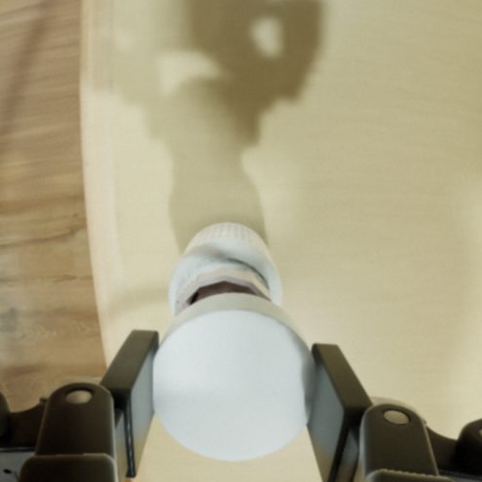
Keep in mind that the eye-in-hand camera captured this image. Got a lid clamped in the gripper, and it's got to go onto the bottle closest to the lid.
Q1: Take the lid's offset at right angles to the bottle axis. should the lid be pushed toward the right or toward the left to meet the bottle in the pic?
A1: toward the left
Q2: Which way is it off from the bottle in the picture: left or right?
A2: Right
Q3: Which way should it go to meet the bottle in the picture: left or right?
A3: Left
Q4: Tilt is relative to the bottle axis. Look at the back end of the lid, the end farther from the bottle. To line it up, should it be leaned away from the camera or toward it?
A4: Away
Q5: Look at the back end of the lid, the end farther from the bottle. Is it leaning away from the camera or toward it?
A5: Toward it
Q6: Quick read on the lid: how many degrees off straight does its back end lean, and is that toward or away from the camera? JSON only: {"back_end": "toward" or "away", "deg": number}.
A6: {"back_end": "toward", "deg": 4.3}
